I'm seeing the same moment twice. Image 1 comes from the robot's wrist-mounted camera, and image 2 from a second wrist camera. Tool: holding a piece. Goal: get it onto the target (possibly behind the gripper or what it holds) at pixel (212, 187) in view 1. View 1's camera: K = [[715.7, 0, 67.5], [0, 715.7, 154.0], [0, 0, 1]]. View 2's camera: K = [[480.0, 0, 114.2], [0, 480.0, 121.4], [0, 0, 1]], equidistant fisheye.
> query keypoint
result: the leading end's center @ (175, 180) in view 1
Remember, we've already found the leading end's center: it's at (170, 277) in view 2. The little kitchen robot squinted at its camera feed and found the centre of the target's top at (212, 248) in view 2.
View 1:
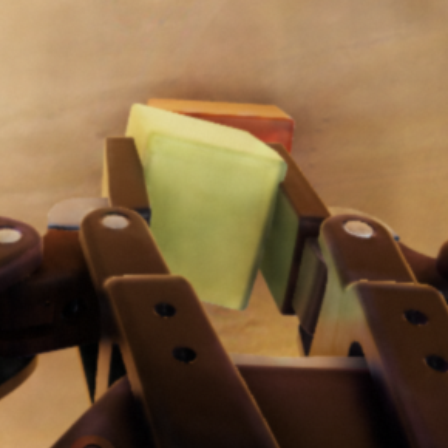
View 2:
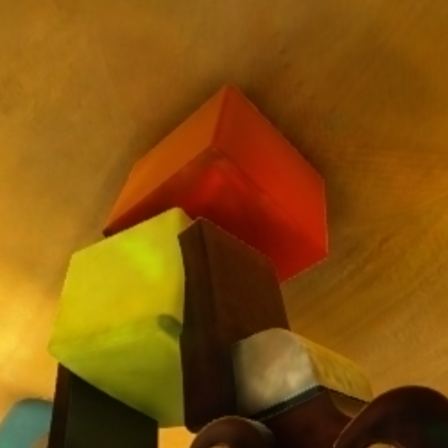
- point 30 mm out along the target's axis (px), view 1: (225, 220)
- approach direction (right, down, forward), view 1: [0.11, -0.19, 0.98]
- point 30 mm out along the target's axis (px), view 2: (186, 363)
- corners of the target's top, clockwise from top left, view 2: (96, 235), (214, 143), (333, 257), (208, 323)
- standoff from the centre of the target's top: 5 mm
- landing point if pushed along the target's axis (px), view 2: (175, 261)
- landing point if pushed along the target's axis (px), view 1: (175, 176)
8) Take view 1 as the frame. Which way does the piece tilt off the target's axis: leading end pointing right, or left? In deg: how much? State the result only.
left, 1°
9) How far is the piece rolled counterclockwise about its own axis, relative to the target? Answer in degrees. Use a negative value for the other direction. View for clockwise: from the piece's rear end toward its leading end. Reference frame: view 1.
-9
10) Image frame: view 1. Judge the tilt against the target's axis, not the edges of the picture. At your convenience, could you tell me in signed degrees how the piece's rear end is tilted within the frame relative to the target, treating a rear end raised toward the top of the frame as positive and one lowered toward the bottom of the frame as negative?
-4°
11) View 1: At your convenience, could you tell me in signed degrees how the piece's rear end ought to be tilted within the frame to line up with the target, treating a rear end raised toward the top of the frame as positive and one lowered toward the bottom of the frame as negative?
+4°
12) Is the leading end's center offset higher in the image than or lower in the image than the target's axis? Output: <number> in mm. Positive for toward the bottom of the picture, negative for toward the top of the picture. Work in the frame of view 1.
-3
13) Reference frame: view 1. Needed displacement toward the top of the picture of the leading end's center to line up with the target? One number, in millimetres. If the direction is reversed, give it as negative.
-3
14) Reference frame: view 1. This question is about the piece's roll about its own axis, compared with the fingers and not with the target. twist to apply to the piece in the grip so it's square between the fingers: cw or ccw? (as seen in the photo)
ccw
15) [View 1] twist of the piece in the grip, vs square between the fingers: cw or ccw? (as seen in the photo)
cw
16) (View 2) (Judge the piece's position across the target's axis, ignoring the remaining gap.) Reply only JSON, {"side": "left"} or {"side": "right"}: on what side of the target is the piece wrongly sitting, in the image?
{"side": "left"}
